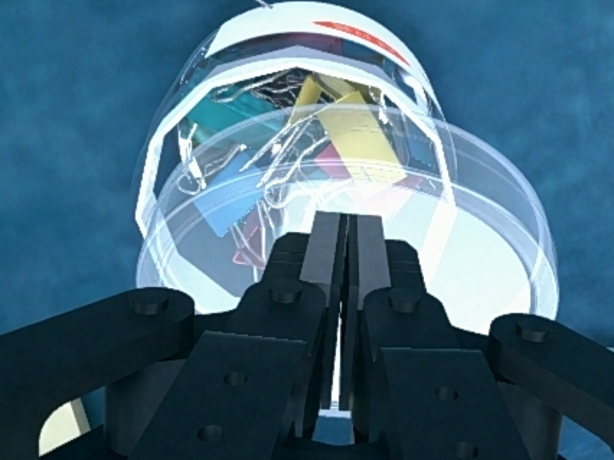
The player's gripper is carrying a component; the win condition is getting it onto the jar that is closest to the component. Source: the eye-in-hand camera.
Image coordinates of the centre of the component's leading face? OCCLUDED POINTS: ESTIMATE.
[351, 253]
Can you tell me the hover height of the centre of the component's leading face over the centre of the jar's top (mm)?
24.4 mm
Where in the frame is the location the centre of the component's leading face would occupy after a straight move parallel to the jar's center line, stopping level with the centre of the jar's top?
[348, 208]
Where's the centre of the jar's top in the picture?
[298, 214]
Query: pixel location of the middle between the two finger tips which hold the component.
[344, 271]
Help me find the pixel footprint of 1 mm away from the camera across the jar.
3.0
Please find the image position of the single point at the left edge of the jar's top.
[136, 215]
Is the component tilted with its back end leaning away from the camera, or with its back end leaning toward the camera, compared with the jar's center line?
away
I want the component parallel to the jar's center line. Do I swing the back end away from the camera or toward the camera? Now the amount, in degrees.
toward, 18.4°
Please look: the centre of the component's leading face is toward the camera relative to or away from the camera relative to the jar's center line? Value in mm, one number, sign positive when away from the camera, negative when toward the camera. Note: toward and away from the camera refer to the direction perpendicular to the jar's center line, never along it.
-2.1
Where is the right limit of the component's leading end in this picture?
[544, 263]
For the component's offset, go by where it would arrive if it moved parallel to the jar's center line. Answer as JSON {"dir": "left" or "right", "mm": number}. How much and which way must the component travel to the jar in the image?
{"dir": "left", "mm": 14.6}
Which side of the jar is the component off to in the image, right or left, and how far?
Right, 14.6 mm
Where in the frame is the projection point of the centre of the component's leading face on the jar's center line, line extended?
[295, 260]
